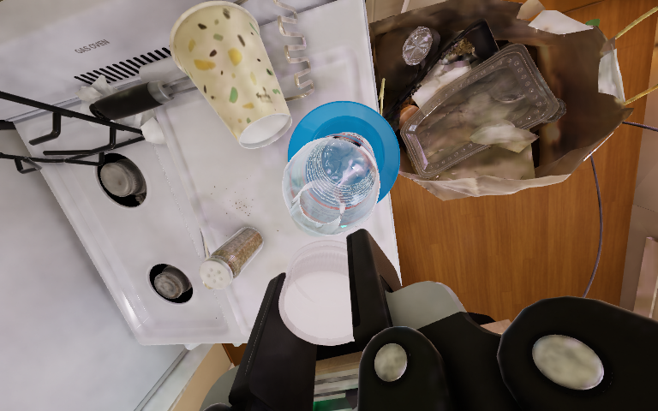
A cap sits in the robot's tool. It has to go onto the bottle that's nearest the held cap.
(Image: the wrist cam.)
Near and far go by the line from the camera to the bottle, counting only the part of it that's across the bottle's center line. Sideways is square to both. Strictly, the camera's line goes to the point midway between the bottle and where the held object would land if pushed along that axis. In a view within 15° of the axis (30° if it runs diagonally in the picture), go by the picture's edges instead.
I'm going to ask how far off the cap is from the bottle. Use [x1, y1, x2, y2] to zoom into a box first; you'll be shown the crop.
[270, 170, 450, 350]
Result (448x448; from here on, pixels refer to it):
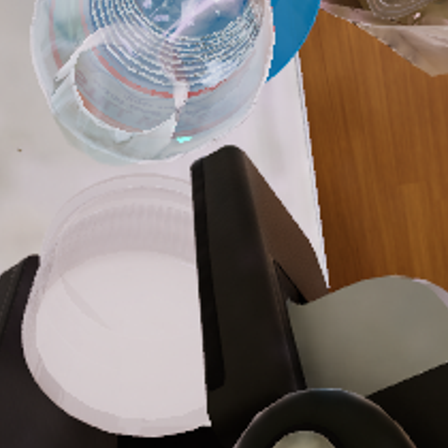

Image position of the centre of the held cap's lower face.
(147, 267)

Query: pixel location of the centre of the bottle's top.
(113, 106)

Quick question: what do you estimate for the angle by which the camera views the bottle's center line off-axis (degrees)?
24

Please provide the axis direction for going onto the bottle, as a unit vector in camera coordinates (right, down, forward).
[0.15, -0.33, 0.93]

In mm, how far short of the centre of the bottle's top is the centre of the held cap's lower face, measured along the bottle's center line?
35.6 mm

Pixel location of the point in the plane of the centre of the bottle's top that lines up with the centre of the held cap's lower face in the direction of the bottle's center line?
(176, 152)

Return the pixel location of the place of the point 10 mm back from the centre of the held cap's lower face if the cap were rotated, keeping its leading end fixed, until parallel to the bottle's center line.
(134, 319)

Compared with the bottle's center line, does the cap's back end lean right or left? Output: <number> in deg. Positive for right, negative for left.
+6

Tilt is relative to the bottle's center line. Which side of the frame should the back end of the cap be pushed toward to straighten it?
Left

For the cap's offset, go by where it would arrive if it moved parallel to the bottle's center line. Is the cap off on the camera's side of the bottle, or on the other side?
the other side

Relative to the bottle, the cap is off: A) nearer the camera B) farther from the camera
B
